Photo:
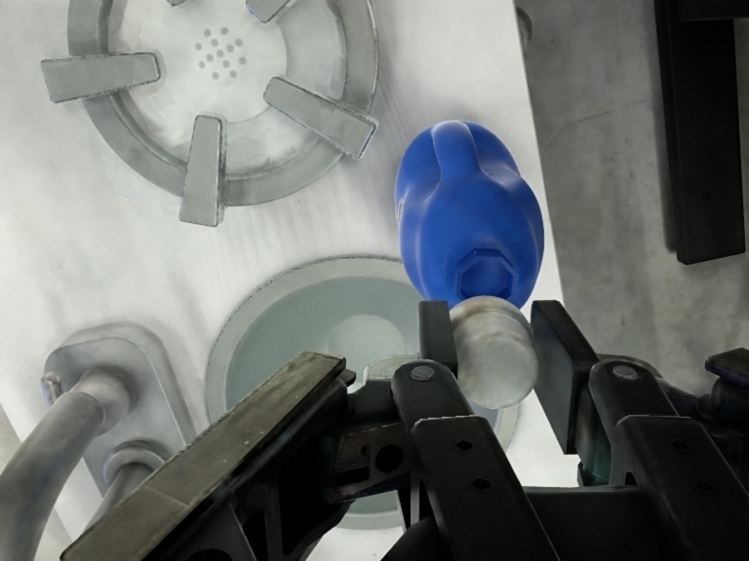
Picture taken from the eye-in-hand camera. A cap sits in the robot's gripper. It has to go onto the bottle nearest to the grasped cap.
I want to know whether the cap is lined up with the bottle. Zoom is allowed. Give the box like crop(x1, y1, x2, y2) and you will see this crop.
crop(370, 210, 630, 470)
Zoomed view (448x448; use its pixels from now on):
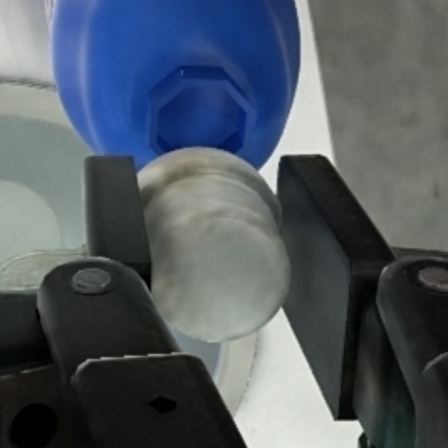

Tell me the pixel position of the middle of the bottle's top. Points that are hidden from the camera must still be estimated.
[201, 128]

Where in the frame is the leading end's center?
[195, 222]

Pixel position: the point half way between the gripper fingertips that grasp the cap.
[201, 214]

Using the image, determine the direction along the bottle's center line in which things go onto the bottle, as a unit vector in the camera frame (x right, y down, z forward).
[0.03, -0.36, 0.93]

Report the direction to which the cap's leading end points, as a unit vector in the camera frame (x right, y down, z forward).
[0.02, -0.23, 0.97]

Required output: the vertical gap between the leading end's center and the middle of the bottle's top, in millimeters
31.2

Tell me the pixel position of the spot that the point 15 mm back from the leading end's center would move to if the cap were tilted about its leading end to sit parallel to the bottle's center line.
[209, 269]

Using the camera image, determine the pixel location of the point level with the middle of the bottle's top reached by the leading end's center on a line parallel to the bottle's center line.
[174, 146]

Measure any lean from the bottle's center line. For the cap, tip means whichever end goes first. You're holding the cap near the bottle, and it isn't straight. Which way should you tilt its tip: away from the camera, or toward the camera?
toward

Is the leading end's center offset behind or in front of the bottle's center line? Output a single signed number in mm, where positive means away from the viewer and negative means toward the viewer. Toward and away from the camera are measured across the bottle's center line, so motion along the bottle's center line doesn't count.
1.8

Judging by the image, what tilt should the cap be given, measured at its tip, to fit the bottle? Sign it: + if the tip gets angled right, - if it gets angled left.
3°

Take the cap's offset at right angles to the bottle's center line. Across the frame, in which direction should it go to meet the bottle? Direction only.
right

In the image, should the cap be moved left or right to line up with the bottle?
Right
